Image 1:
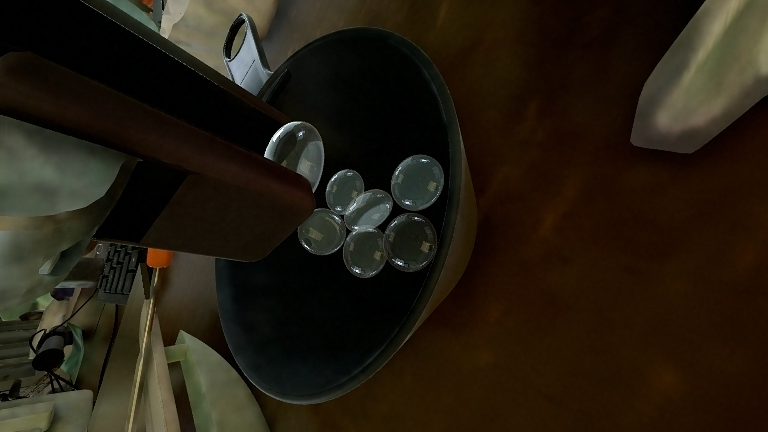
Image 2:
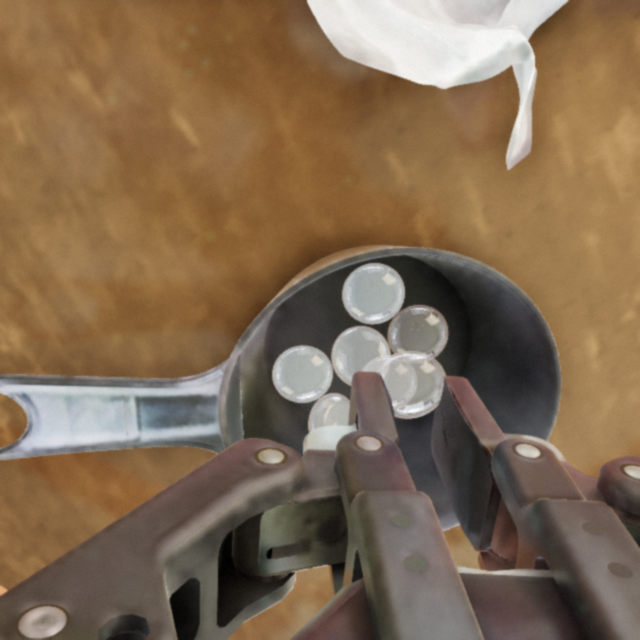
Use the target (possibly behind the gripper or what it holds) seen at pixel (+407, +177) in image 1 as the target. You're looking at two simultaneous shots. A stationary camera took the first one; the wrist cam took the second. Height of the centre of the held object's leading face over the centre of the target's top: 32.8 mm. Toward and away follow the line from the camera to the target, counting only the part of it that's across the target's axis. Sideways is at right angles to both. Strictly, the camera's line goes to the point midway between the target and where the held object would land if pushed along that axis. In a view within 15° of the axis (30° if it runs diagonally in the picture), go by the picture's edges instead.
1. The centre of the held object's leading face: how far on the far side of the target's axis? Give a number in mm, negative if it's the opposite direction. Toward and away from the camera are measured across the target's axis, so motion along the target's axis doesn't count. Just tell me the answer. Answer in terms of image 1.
1.6
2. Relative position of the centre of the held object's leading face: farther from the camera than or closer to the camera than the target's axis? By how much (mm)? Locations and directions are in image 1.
Farther, 1.6 mm
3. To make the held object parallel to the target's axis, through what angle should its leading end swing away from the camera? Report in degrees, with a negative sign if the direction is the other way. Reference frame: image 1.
8
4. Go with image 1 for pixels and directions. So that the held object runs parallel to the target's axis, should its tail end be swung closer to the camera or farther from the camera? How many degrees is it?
Closer, 8 degrees
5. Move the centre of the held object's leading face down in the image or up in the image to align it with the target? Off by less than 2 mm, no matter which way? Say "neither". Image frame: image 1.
Up
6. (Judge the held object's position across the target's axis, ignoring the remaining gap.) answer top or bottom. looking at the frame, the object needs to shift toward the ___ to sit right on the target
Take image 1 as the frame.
top
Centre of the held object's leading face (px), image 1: [308, 169]
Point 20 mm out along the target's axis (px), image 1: [366, 153]
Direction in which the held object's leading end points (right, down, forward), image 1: [0.73, 0.14, 0.67]
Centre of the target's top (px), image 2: [376, 300]
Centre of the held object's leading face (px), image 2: [406, 377]
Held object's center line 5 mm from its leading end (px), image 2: [409, 388]
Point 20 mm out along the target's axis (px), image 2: [389, 324]
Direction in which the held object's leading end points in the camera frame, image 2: [-0.01, -0.51, 0.86]
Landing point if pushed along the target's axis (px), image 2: [383, 329]
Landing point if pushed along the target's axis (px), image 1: [390, 202]
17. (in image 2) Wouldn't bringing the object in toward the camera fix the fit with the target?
Yes
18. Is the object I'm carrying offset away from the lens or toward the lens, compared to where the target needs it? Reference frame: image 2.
It's offset away from the lens.
